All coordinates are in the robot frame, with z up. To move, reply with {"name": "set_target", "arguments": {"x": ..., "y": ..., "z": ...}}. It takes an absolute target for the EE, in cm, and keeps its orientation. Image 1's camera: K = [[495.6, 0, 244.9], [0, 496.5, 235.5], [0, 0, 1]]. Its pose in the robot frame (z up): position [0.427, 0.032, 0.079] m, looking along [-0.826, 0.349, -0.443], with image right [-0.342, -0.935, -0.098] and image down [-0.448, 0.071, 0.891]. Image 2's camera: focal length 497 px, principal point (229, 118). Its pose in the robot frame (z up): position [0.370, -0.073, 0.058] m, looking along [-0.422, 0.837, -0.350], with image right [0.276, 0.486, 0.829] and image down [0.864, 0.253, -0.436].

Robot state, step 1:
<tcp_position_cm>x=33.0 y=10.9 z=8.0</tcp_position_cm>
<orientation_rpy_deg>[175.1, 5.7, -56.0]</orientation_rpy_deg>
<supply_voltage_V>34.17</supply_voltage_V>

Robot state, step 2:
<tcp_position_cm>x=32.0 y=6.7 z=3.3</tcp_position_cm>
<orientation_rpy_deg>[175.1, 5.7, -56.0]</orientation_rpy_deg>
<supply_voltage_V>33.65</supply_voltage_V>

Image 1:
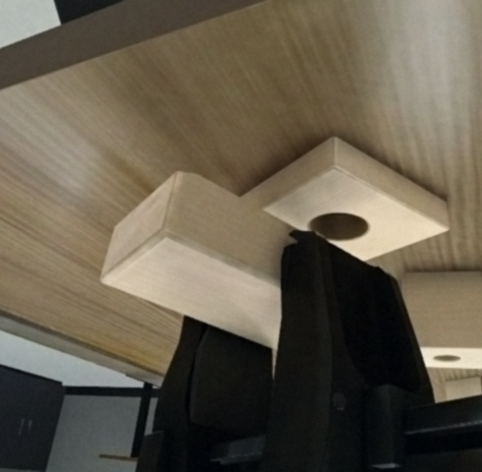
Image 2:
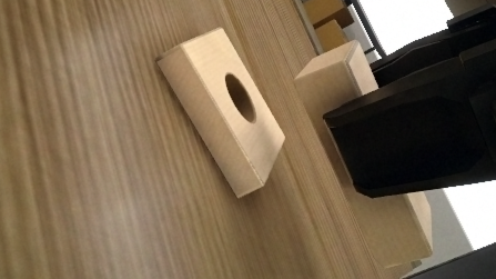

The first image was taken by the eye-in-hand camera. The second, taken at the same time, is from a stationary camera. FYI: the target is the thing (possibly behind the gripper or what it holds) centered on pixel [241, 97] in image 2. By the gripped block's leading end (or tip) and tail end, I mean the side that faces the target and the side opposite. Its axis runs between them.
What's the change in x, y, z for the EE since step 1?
x=-1.0 y=-4.2 z=-4.7
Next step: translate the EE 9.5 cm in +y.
{"name": "set_target", "arguments": {"x": 32.0, "y": 16.2, "z": 3.3}}
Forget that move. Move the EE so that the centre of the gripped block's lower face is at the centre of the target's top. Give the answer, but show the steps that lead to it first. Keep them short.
Now at x=32.0 y=6.7 z=3.3
Move by x=-2.8 y=-1.5 z=-1.9
x: 32.0 - 2.8 = 29.2
y: 6.7 - 1.5 = 5.2
z: 3.3 - 1.9 = 1.4
So: {"name": "set_target", "arguments": {"x": 29.2, "y": 5.2, "z": 1.4}}
